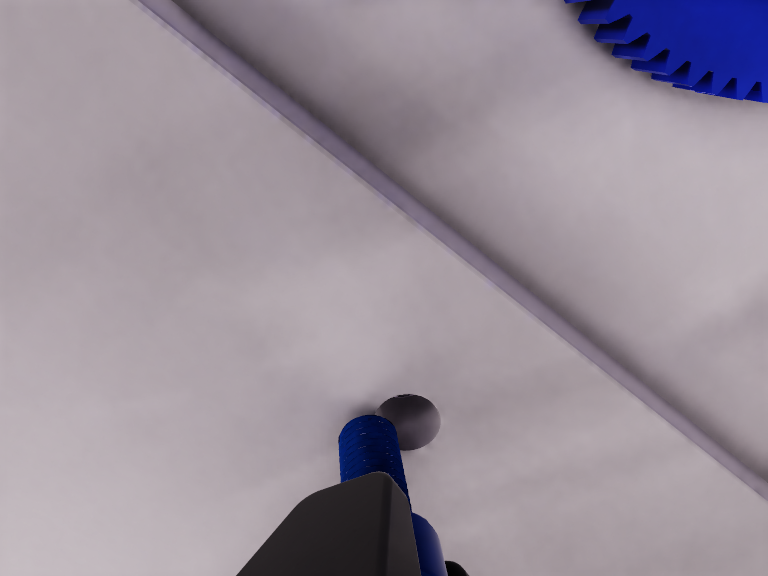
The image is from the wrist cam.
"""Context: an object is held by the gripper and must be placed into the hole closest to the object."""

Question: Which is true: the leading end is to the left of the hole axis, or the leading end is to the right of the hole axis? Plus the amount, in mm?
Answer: left, 5.5 mm

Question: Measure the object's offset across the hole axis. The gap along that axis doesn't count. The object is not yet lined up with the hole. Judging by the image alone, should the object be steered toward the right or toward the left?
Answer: Toward the right

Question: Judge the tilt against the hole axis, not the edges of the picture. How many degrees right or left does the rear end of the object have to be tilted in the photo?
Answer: 4° left.

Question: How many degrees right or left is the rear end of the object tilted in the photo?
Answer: 4° right.

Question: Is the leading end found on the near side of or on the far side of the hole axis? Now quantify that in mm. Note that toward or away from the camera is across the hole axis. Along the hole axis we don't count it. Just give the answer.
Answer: far side, 0.9 mm

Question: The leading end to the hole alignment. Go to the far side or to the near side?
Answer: near side
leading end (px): (367, 436)
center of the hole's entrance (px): (407, 423)
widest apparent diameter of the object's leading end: 59 px
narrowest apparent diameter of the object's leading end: 49 px
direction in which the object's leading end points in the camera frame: [-0.09, -0.39, 0.92]
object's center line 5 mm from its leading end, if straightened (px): (367, 460)
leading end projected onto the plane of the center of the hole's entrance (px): (367, 431)
